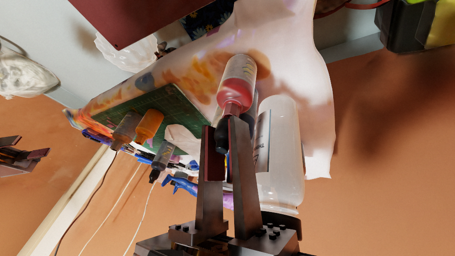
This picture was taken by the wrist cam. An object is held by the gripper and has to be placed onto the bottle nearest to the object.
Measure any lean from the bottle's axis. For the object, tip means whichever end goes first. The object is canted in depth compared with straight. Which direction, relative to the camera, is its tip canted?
Away from the camera
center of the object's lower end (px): (228, 125)
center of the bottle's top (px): (229, 118)
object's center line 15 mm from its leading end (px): (224, 139)
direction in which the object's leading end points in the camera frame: [0.20, -0.76, 0.61]
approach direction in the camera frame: [0.19, -0.82, 0.54]
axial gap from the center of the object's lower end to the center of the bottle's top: 5.5 mm
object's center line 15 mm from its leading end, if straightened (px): (225, 140)
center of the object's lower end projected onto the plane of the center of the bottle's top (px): (229, 119)
